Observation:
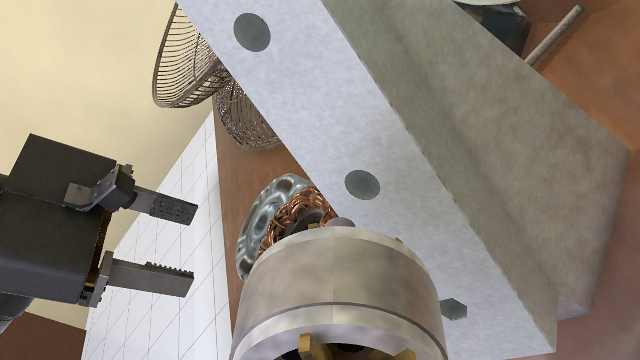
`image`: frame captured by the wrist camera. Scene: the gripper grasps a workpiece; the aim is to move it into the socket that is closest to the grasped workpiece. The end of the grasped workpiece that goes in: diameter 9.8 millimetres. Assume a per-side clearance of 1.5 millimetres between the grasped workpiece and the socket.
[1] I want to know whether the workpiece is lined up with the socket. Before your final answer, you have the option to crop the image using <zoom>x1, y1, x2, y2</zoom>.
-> <zoom>220, 120, 440, 340</zoom>
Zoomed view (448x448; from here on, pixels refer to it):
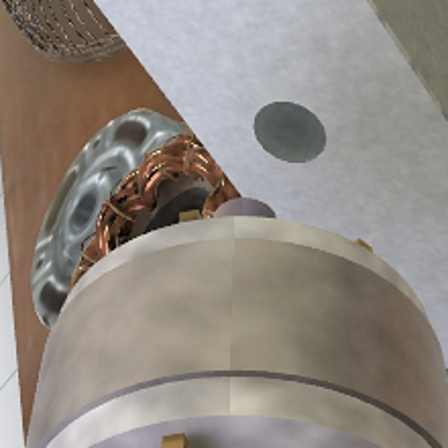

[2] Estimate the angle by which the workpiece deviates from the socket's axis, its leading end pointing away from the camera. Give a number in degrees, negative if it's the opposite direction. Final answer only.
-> 6

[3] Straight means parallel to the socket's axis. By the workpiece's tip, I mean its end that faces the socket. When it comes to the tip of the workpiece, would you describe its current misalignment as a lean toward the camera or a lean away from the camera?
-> Away

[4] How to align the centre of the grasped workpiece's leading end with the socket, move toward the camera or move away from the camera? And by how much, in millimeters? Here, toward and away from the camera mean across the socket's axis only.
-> 2.8 mm away
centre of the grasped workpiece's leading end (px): (244, 222)
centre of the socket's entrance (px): (289, 132)
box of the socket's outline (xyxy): [253, 101, 326, 163]
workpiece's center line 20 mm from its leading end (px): (243, 319)
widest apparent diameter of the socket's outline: 75 px
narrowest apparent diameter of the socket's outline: 57 px
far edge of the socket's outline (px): (276, 158)
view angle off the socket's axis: 40 degrees
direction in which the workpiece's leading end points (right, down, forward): [0.04, -0.60, 0.80]
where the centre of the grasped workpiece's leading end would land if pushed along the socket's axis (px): (294, 121)
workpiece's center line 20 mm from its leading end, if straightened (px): (199, 313)
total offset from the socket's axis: 2.8 mm
